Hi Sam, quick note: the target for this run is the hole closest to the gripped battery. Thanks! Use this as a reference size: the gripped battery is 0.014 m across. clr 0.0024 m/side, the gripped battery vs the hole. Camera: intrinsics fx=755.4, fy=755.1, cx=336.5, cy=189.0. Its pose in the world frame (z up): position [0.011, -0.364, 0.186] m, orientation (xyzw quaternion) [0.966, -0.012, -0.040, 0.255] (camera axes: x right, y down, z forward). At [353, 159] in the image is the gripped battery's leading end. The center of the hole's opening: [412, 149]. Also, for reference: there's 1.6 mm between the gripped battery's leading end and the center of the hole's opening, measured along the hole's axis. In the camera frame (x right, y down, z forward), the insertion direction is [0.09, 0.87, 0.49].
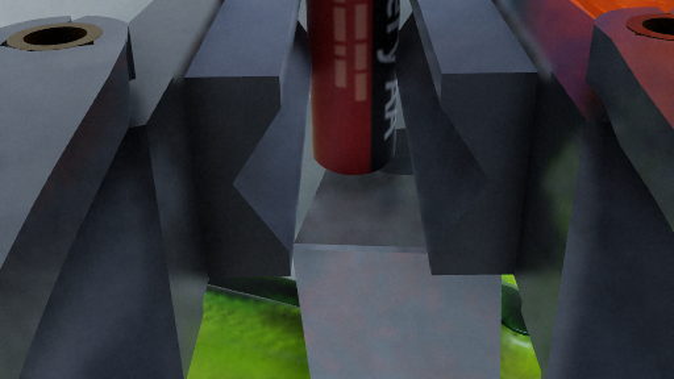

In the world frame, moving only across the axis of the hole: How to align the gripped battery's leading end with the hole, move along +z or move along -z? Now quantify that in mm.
-z, 6 mm

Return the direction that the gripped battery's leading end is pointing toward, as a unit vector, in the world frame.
[-0.03, -0.99, -0.11]

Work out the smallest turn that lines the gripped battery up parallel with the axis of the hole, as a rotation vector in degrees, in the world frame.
[-6, 0, 5]

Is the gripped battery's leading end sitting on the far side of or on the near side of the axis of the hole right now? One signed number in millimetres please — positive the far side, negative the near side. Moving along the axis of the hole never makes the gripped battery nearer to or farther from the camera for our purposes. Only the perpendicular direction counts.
-5

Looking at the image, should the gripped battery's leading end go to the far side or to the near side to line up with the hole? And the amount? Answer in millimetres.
Far side, 5 mm

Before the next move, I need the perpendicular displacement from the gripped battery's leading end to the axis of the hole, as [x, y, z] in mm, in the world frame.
[10.1, 0.5, -5.8]

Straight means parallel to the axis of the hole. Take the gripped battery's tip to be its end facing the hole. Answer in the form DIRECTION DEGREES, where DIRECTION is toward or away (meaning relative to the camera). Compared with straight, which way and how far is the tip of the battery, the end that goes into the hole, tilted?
away 6

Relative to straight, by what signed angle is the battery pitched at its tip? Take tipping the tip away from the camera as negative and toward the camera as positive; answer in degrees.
-6°

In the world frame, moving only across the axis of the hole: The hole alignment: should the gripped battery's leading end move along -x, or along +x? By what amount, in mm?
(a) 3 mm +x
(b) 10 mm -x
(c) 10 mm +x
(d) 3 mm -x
c

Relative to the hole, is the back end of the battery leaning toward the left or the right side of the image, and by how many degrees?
Toward the right side, 5 degrees

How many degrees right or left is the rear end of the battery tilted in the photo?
5° right.
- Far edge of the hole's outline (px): [409, 127]
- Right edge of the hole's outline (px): [466, 145]
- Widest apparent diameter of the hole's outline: 107 px
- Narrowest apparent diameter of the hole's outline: 48 px
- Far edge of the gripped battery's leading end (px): [353, 138]
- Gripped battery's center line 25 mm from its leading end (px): [352, 22]
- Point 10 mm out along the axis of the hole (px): [409, 97]
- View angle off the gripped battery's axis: 57°
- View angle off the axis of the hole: 63°
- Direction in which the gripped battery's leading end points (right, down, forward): [0.02, 0.81, 0.58]
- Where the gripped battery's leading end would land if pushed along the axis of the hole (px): [354, 167]
